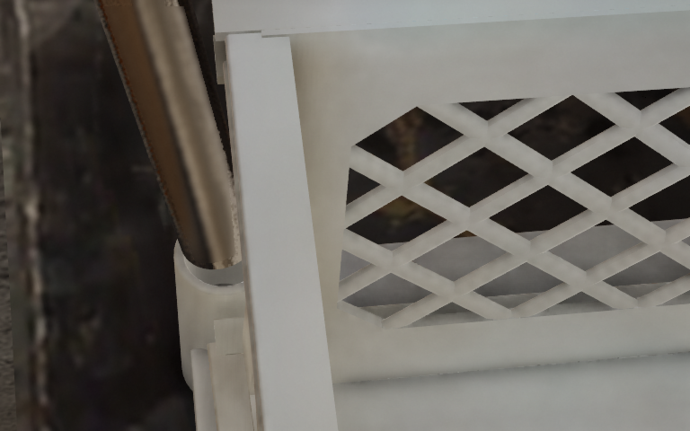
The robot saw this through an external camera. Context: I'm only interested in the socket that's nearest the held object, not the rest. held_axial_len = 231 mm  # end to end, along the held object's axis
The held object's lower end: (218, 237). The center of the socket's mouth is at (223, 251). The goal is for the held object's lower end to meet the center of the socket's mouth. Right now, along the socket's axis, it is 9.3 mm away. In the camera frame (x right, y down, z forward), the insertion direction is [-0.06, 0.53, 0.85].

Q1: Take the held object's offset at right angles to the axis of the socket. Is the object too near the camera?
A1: Yes
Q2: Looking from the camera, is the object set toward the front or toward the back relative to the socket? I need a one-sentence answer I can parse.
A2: It is set toward the front.
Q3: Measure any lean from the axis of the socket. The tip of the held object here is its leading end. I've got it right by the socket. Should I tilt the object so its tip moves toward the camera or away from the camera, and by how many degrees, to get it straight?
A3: Tip away from the camera, 6°
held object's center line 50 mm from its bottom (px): (165, 69)
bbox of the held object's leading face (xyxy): [180, 207, 256, 269]
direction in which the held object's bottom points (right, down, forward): [0.12, 0.60, 0.79]
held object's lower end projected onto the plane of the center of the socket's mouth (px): (219, 261)
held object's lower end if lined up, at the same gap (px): (222, 227)
